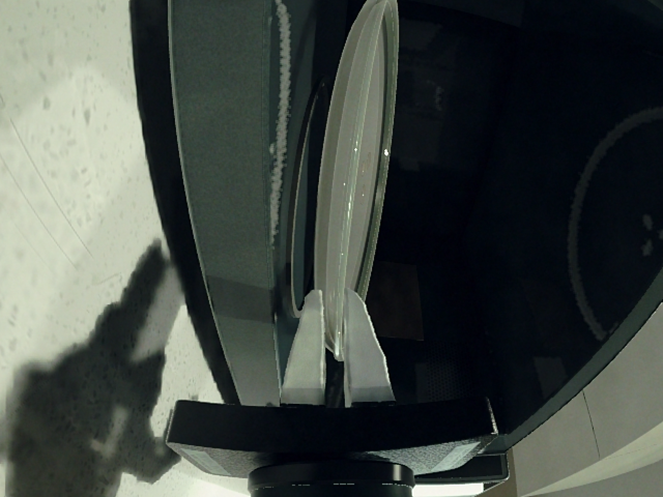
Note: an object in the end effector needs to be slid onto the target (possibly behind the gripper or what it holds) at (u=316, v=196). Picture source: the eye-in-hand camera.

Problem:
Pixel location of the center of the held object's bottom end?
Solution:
(357,173)
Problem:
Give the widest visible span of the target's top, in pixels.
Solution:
245
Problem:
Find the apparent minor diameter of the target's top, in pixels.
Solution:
31
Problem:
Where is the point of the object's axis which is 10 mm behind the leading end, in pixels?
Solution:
(370,175)
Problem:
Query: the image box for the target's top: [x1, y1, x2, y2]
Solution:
[291, 74, 333, 317]
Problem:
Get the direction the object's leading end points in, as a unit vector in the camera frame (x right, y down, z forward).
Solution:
[-0.97, -0.16, 0.17]
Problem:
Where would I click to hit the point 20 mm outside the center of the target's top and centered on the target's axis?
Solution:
(342,199)
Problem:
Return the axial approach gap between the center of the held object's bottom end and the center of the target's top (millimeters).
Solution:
28.8
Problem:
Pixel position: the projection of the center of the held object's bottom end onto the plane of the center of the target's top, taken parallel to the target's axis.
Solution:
(321,169)
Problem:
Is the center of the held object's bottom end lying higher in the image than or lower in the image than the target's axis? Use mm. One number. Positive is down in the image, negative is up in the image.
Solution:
-21.6
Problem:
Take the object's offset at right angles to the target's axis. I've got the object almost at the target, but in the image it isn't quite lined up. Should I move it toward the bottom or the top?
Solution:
bottom
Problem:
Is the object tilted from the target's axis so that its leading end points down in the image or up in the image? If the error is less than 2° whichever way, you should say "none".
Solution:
none
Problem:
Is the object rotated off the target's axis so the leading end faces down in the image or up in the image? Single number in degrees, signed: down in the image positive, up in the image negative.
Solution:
-1
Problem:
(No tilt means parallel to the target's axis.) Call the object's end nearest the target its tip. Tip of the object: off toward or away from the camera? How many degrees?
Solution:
Away, 7°
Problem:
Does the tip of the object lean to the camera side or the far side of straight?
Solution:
It leans to the far side, by 7°.
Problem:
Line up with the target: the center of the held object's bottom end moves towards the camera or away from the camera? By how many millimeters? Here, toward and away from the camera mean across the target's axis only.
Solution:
Unclear from this view: probably between 19.0 mm towards and 9.0 mm away. A closer look or another angle would help.
